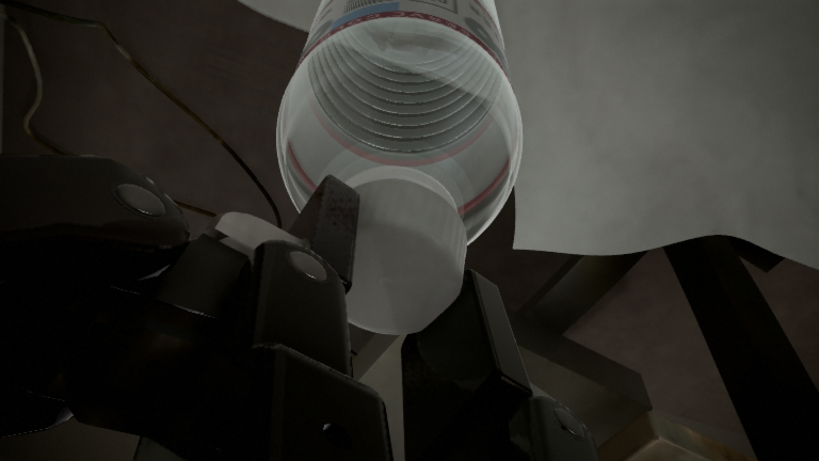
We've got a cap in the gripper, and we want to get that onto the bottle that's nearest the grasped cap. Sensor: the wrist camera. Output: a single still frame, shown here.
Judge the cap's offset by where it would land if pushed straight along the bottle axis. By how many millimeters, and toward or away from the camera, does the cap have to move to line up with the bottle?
8 mm away from the camera.

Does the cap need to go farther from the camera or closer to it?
Farther from the camera, by 8 mm.

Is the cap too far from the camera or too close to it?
Too close to the camera, by 8 mm.

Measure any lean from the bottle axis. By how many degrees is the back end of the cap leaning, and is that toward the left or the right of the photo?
6°, toward the left.

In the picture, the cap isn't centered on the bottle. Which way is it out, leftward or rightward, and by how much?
Rightward, 1 mm
